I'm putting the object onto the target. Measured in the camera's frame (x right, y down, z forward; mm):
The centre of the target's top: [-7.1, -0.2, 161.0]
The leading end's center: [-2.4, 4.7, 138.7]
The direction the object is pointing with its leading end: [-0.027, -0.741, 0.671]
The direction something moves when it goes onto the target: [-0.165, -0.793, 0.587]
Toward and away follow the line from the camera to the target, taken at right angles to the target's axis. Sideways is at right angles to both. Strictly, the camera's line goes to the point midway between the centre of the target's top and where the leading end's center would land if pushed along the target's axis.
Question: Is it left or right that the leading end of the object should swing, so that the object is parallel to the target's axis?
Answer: left

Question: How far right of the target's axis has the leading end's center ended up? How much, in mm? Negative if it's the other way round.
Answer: 3.0

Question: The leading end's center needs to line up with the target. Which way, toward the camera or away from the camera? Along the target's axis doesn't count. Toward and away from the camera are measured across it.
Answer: away

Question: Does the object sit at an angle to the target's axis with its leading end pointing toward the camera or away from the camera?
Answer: away
